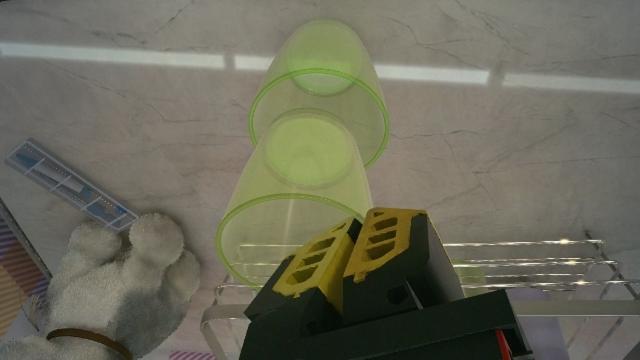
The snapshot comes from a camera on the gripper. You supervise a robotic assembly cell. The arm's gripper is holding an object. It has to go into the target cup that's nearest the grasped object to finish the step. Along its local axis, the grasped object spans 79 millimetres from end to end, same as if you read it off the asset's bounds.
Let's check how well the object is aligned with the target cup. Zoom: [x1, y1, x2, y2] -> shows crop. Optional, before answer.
[190, 40, 440, 290]
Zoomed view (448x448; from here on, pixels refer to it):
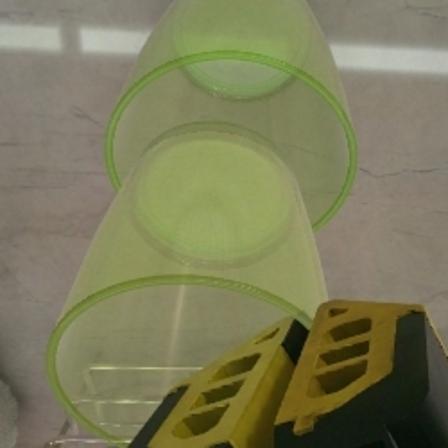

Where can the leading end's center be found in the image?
(214, 189)

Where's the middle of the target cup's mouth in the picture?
(230, 166)

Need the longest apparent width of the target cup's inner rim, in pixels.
238 px

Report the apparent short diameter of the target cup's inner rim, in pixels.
190 px

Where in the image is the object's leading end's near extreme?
(220, 119)

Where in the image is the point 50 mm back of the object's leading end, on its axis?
(202, 300)

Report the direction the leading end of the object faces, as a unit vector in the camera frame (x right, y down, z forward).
[0.05, -0.67, 0.74]

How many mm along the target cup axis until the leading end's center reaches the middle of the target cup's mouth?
8.7 mm

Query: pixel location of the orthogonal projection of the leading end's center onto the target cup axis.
(228, 182)

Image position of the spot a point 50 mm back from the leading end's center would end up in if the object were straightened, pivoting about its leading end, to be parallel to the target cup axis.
(202, 303)

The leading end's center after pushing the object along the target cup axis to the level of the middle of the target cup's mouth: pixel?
(215, 172)

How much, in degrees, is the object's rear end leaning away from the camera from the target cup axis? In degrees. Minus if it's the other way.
-2

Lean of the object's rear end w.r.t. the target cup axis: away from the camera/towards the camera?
Towards

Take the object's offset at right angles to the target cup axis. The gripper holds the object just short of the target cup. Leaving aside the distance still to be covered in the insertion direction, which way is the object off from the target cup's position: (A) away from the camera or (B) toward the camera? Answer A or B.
A

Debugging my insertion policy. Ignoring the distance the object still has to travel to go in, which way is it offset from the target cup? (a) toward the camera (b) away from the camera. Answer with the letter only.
b
